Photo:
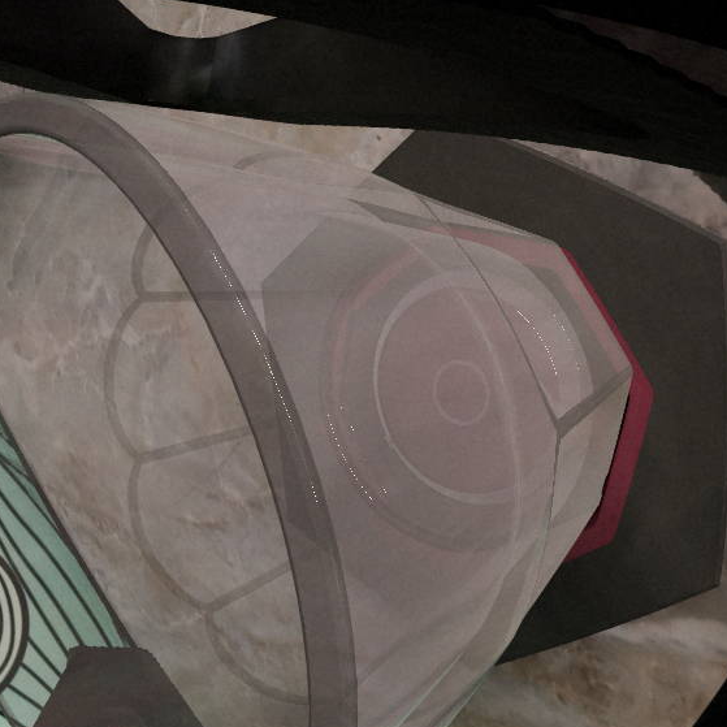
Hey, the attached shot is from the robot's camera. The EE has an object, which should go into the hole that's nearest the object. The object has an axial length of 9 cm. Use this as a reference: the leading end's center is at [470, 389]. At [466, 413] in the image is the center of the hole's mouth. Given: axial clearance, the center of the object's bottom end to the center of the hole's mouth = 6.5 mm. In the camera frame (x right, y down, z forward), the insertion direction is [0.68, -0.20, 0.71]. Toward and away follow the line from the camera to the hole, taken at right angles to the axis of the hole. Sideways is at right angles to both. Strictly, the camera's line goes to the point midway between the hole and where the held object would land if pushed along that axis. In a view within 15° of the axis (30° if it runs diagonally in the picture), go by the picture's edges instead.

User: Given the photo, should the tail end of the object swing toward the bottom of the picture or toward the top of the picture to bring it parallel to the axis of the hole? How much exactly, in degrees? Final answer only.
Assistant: Down, 2 deg
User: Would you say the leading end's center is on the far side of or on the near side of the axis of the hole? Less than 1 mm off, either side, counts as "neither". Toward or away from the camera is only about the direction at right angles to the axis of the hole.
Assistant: Near side
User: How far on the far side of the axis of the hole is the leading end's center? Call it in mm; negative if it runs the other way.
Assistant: -7
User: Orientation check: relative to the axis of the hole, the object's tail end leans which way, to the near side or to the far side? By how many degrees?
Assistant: Far side, 1 deg
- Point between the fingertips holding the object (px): [125, 427]
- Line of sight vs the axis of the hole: 29 deg
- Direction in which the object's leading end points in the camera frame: [0.71, -0.17, 0.68]
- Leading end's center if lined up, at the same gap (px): [451, 420]
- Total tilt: 2 deg
